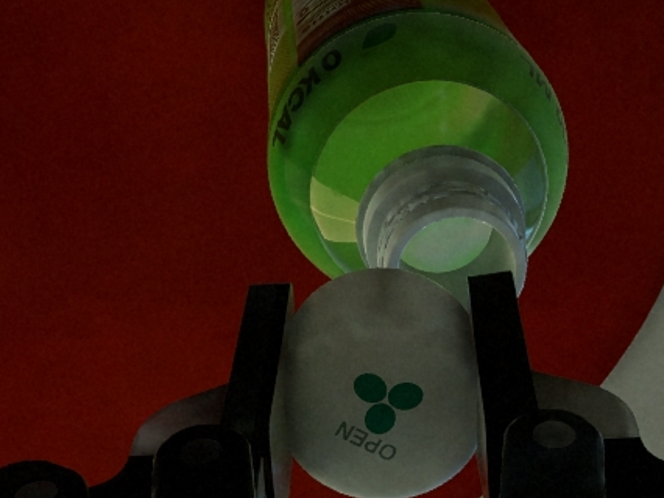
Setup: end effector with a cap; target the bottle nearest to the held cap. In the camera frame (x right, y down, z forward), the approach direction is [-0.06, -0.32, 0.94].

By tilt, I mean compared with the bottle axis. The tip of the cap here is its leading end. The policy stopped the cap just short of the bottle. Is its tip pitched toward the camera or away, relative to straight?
Its tip is pitched away from the camera.
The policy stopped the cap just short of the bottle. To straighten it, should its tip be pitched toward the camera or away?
Its tip should be pitched toward the camera.
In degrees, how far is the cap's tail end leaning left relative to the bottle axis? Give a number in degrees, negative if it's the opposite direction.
5
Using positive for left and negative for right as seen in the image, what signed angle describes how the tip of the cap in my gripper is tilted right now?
-5°
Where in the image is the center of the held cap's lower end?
(381, 354)
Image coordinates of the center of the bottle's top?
(456, 272)
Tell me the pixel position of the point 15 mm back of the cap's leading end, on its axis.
(382, 405)
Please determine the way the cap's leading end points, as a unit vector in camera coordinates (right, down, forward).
[0.02, -0.31, 0.95]
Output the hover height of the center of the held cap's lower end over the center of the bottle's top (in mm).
27.8 mm
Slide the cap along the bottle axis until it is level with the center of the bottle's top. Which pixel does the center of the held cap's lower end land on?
(367, 275)
